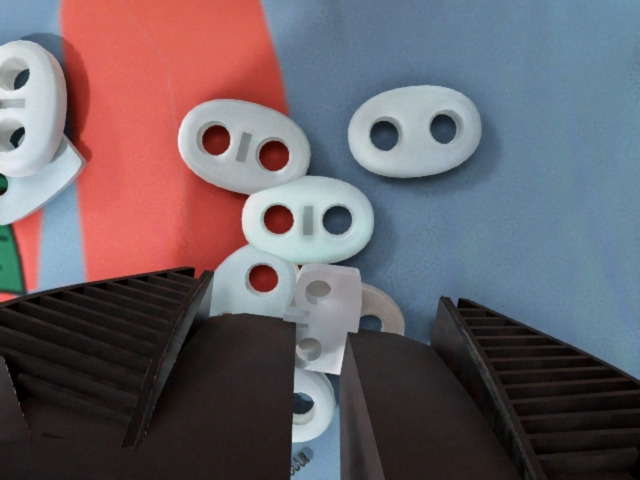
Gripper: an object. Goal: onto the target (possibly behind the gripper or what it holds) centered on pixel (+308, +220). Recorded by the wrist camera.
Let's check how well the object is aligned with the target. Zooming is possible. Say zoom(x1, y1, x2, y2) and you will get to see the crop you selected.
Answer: zoom(160, 90, 550, 480)
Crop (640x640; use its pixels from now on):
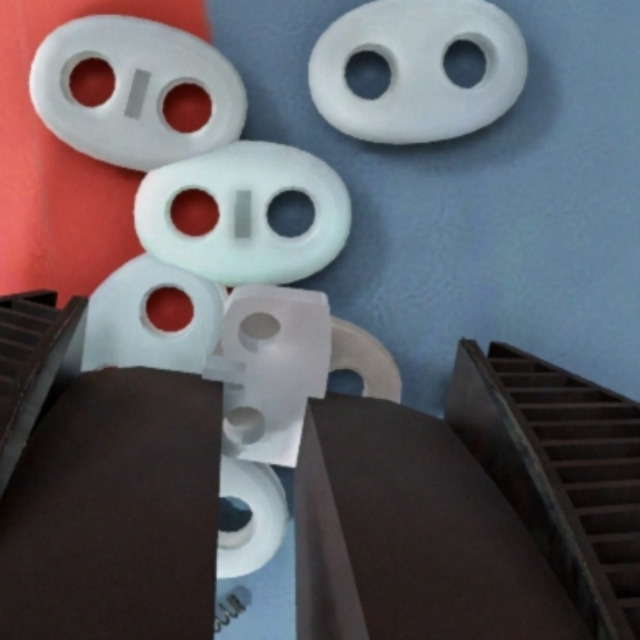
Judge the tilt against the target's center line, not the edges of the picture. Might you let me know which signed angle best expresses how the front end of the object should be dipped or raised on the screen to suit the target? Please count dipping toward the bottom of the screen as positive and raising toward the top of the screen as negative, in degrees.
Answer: +15°
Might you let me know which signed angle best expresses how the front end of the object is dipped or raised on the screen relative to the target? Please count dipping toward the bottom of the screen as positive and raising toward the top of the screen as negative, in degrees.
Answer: -15°
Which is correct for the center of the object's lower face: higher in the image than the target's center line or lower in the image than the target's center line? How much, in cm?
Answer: 1.52 cm lower
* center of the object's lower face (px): (264, 367)
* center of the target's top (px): (242, 214)
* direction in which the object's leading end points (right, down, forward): [0.01, -0.34, 0.94]
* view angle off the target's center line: 4°
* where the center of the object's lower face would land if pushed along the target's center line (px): (263, 359)
